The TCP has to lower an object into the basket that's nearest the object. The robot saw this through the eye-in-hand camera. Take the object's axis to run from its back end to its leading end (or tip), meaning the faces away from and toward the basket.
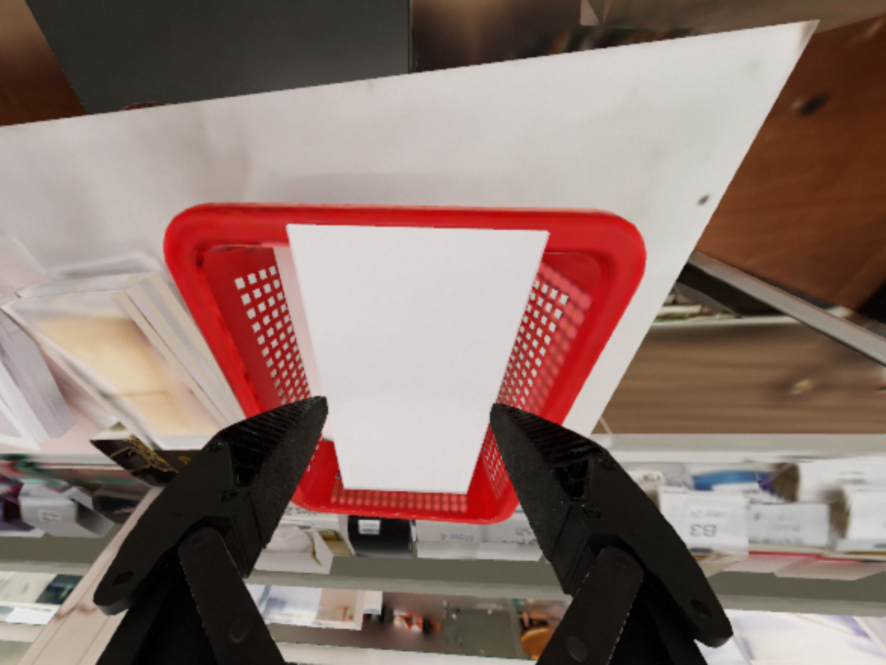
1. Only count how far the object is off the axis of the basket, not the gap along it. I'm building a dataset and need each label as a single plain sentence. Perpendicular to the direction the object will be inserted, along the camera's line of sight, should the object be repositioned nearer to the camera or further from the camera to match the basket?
It should be repositioned further from the camera.
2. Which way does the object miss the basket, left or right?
right
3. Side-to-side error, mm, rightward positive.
6 mm
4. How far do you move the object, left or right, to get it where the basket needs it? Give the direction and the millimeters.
6 mm left
